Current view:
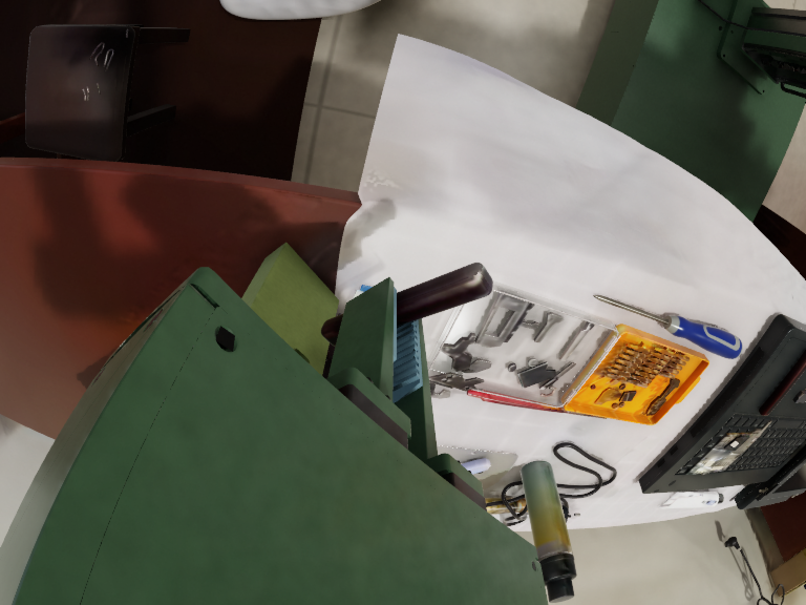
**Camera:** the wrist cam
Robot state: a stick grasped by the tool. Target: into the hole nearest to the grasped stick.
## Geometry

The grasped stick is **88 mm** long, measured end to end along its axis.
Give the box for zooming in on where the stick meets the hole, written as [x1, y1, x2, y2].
[260, 300, 370, 410]
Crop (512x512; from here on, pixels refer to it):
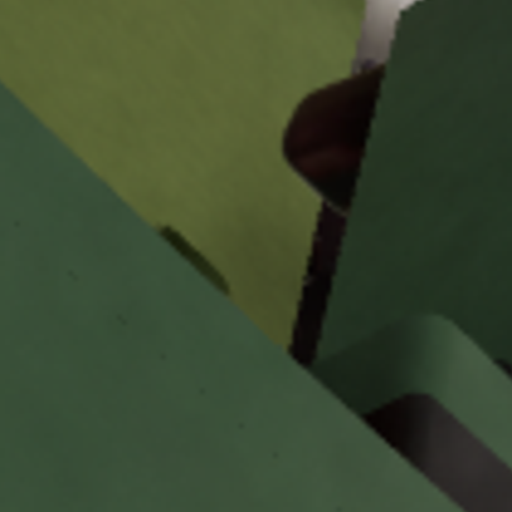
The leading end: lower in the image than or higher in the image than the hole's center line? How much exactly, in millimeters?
Higher, 4.9 mm
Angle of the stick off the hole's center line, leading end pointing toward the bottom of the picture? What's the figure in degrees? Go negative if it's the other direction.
-8
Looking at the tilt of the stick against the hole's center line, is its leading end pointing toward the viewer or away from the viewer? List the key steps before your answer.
If it were straight, the stick would be seen about 60° from end-on
It's seen about 46° from end-on
Its rear end leans 60 - 46 = 14° toward the viewer, so its leading end points away from the viewer
=> Away
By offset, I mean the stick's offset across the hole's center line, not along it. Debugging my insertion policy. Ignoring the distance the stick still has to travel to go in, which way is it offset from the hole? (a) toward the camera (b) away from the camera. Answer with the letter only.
b
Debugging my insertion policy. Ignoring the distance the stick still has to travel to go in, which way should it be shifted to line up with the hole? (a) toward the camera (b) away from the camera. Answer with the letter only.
a
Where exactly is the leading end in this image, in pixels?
[314, 160]
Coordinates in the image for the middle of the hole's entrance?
[188, 287]
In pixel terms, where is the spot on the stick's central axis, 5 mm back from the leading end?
[346, 148]
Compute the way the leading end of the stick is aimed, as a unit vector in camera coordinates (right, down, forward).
[-0.79, 0.29, 0.53]
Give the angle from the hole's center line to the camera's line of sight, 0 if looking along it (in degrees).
55°
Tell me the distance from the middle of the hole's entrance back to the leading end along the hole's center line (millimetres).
17.5 mm
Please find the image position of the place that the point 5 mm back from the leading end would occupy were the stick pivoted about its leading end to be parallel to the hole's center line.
[349, 139]
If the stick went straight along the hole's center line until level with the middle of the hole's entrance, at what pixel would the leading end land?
[198, 228]
